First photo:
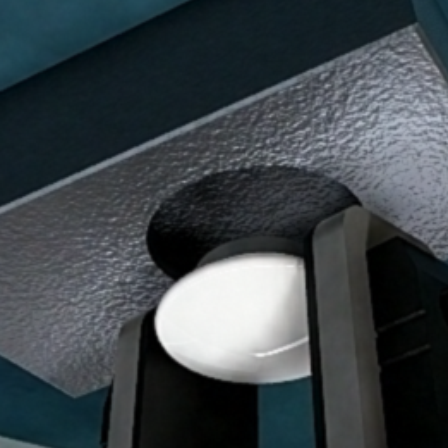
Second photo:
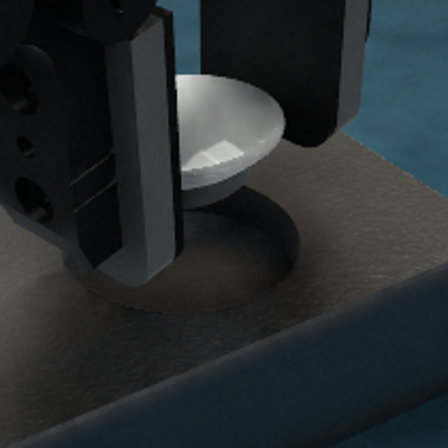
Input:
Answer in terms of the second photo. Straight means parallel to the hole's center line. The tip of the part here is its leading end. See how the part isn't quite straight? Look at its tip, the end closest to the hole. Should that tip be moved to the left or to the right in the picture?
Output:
Left

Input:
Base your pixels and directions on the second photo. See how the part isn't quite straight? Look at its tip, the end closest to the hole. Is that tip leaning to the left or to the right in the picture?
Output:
Right

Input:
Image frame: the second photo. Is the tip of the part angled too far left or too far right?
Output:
Too far right

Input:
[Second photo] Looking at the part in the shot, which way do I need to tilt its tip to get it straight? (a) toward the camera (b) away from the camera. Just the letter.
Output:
b

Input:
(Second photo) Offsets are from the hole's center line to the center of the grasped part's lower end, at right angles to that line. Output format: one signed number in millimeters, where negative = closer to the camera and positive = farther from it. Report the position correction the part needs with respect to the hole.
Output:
-2.6

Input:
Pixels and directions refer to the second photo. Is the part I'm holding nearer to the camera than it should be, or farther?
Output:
It's farther than it should be.
